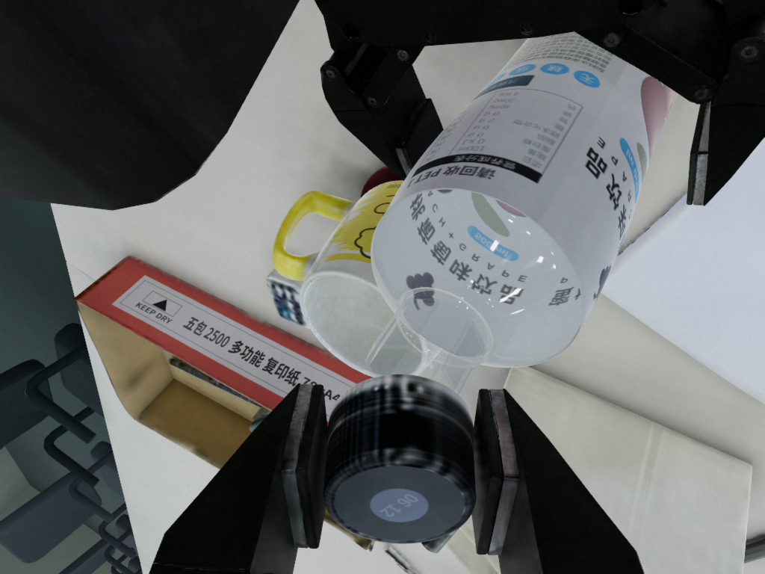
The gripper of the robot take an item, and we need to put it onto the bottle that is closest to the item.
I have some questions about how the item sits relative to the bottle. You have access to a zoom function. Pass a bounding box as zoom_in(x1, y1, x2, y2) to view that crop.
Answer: zoom_in(300, 290, 580, 570)
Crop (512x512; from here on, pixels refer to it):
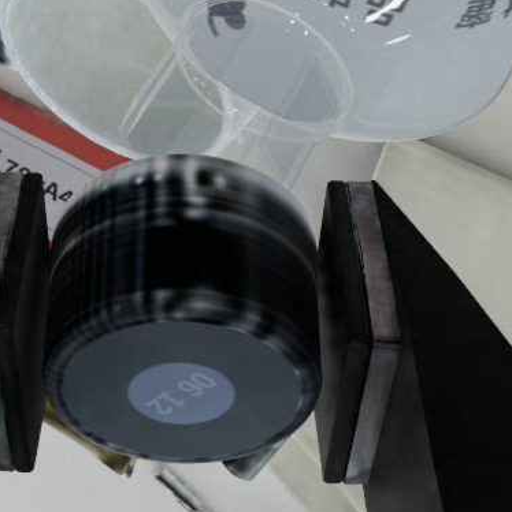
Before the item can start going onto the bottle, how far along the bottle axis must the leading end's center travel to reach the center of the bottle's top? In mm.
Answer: 14 mm
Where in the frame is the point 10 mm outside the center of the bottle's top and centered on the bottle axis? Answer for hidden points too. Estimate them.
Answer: (168, 223)
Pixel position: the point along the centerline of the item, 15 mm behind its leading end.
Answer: (181, 351)
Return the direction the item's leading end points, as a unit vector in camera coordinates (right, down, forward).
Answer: [0.04, -0.61, 0.80]
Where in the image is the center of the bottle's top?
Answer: (202, 165)
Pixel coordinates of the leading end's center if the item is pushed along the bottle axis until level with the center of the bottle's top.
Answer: (233, 158)
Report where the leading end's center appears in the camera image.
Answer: (183, 244)
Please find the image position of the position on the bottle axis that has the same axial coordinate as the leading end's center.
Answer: (152, 248)
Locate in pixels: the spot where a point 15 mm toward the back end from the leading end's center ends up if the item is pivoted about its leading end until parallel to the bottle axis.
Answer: (122, 347)
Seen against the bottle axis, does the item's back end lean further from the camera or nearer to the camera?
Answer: nearer
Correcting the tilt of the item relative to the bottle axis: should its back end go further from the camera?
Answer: yes
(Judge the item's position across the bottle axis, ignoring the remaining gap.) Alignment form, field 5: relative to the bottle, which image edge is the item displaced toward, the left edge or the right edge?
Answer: Right edge
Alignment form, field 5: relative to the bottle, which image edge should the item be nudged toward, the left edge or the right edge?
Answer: Left edge
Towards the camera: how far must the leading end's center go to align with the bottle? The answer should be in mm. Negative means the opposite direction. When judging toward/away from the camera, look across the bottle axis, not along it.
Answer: -5
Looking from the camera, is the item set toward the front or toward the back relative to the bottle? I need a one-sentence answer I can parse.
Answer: It is set toward the front.
